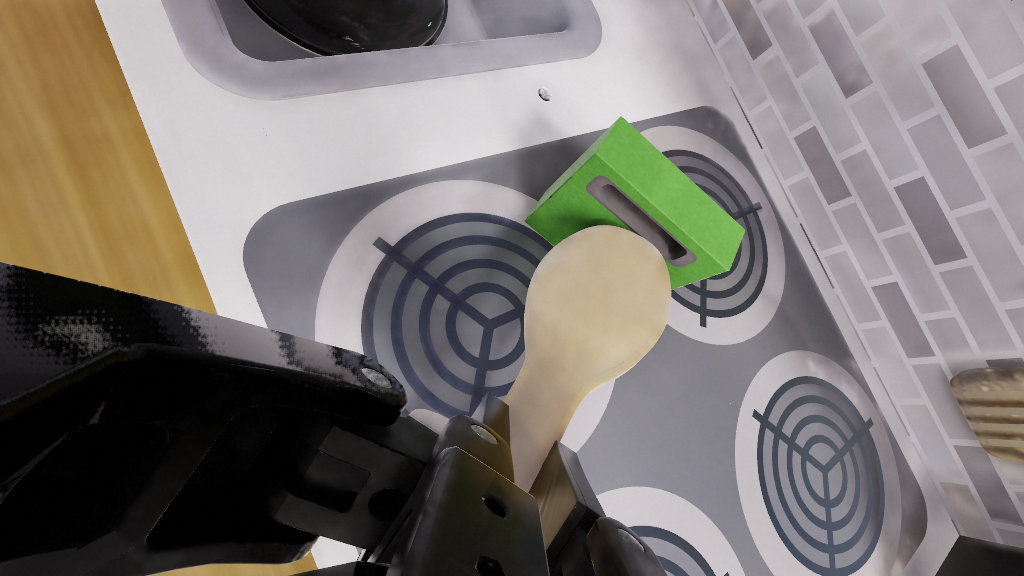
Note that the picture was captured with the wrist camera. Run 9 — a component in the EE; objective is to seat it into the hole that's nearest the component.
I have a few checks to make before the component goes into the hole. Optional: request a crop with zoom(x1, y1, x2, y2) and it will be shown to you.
zoom(360, 150, 730, 520)
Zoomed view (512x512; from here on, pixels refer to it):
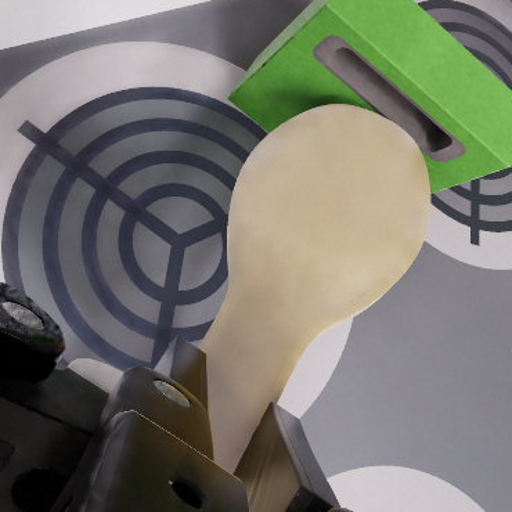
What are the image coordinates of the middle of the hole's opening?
x=389, y=101
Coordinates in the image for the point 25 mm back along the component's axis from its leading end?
x=335, y=194
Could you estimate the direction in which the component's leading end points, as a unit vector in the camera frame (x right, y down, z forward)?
[0.51, -0.77, 0.40]
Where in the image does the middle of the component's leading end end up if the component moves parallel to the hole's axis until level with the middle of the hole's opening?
x=378, y=116
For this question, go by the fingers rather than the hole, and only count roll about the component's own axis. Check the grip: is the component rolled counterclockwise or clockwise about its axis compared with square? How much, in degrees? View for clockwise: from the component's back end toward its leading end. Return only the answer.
12° counterclockwise
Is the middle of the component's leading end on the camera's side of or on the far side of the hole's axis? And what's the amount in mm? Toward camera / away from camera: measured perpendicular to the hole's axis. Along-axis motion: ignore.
6.6 mm to the far side
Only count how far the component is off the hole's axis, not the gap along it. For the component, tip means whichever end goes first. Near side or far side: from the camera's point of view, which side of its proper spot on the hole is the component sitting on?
Far side
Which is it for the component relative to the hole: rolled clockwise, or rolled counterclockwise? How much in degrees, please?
23° counterclockwise
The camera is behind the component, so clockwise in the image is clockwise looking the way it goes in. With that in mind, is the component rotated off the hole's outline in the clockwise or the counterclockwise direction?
It's rotated off in the counterclockwise direction.
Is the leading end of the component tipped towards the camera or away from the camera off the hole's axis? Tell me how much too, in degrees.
1° towards
